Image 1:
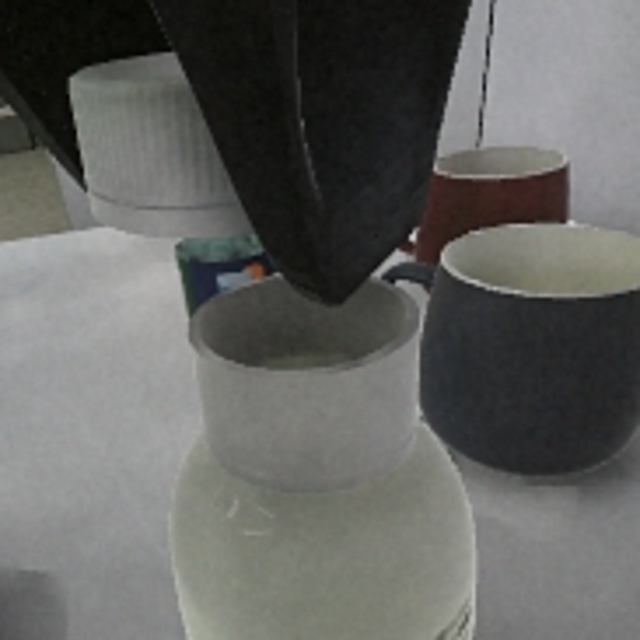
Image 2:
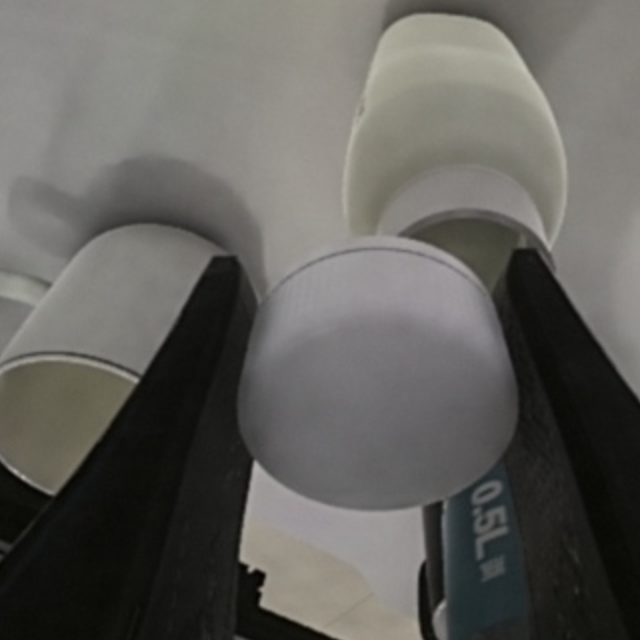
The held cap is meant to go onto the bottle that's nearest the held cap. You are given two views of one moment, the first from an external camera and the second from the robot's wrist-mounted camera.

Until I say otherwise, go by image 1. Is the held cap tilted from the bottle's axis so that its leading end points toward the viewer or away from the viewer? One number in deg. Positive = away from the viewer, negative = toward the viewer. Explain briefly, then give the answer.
If it were straight, the held cap would be seen about 76° from end-on
It's seen about 74° from end-on
Its back end leans 76 - 74 = 2° toward the viewer, so its leading end points away from the viewer
Answer: 2

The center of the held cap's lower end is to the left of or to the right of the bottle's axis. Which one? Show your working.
Leading end at (221, 190), bottle at (299, 315)
Gap along the axis ≈ 16.5 mm
Pushed straight on, it lands at (234, 291)
Its miss has a component of 62.0 px to the left
Scale that way ≈ 6.46 px/mm
Offset = 62.0 / 6.46 = 9.6 mm
Answer: Left

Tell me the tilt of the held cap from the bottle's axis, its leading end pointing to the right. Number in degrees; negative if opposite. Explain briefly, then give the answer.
Leading end at (221, 190)
10 mm back along its center line: (215, 118)
If it were straight, that would be at (211, 118)
The difference has a component of 4.4 px to the right
At about 7.13 px/mm, that's 4.4 / 7.13 = 0.6 mm
Its back end leans asin(0.6 / 10) = 3° that way, so its leading end points to the left
Answer: -3

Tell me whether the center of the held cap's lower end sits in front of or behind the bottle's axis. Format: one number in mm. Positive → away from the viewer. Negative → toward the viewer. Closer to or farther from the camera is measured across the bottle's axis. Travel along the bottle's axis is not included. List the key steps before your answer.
Image 1: leading end at (221, 190), bottle at (299, 315)
Image 2: leading end at (376, 345), bottle at (463, 292)
Let g be the gap along the axis, d the offset away from image 1's camera, and s the offset to the right in image 1
s ≈ -9.6 mm
In image 1 it looks 19.5 mm out along the axis: 0.89 g + 0.45 d + 0.03 s = 19.5
In image 2 it looks 6.8 mm out along the axis: 0.55 g - 0.65 d - 0.52 s = 6.8
Solving: g = 16.6 mm, d = 11.2 mm
Answer: 11.2
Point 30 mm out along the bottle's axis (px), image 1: (283, 88)
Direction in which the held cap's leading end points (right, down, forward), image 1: [0.08, 0.83, 0.55]
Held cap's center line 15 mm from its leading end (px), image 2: (378, 411)
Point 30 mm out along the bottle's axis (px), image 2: (476, 410)
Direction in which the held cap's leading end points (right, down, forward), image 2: [-0.02, -0.54, 0.84]
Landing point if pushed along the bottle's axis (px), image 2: (381, 289)

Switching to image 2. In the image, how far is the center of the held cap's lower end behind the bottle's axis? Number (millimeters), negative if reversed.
-0.9

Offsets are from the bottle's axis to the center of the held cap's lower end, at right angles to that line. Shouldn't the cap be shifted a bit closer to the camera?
No
